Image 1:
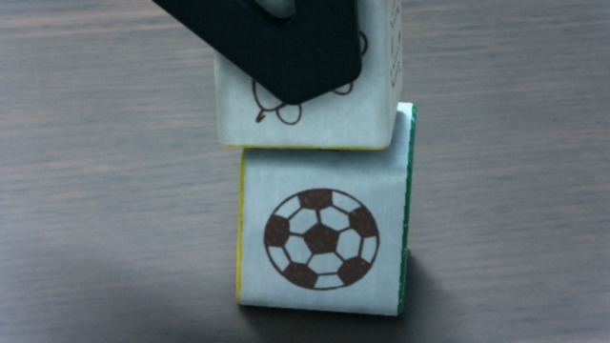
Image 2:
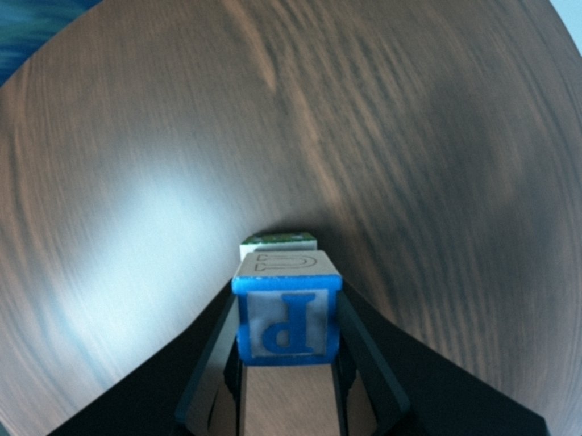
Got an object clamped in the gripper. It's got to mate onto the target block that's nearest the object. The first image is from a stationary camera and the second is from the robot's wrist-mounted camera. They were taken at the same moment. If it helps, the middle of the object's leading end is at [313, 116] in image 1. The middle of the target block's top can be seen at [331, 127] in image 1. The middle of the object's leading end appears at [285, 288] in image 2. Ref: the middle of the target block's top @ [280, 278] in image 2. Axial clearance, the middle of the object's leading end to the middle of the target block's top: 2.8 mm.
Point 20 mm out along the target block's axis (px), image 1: [336, 25]
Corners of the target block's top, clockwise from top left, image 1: [255, 89], [417, 100], [413, 168], [239, 156]
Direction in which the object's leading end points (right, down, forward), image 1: [0.04, 0.91, 0.42]
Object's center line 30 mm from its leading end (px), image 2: [288, 325]
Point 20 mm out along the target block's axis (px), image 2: [280, 294]
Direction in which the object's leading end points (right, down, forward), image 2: [-0.04, -0.11, 0.99]
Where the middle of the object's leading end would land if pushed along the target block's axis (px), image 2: [285, 286]
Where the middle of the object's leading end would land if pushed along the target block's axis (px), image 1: [312, 130]
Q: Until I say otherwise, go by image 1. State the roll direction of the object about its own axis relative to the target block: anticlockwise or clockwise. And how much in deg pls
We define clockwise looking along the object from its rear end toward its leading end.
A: Clockwise, 2.7 degrees
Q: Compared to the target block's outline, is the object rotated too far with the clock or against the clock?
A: with
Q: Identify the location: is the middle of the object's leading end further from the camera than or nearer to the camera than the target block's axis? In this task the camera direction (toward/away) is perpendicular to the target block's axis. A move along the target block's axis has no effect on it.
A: Nearer
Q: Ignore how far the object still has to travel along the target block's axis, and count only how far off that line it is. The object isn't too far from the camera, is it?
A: No, it isn't.
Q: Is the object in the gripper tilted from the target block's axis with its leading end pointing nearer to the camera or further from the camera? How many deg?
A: Nearer, 0.7 degrees
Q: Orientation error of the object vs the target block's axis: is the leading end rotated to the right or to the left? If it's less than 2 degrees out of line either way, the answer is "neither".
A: Right
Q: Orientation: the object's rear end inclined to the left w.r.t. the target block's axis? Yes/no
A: Yes
